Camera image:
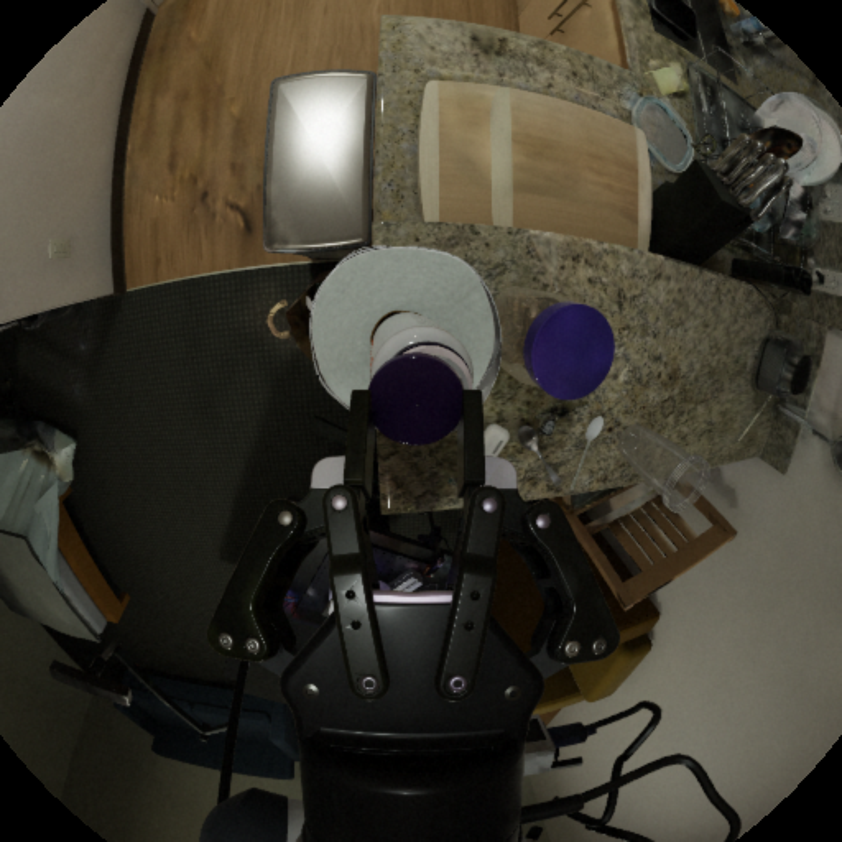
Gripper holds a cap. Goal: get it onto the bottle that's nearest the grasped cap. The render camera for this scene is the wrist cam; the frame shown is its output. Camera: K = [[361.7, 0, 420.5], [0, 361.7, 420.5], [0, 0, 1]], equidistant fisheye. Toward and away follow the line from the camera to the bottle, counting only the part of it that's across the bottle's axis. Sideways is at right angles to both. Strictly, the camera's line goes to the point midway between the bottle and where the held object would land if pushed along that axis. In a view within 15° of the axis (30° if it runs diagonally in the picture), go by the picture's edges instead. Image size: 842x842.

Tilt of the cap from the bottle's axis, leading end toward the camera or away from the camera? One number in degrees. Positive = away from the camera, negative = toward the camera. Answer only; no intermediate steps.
-1
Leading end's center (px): (415, 398)
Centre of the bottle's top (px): (430, 393)
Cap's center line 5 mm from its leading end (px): (415, 403)
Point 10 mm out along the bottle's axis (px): (435, 402)
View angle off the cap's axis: 24 degrees
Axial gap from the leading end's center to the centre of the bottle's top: 5 mm
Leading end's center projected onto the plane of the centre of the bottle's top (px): (414, 394)
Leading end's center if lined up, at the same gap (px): (432, 397)
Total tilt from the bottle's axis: 9 degrees
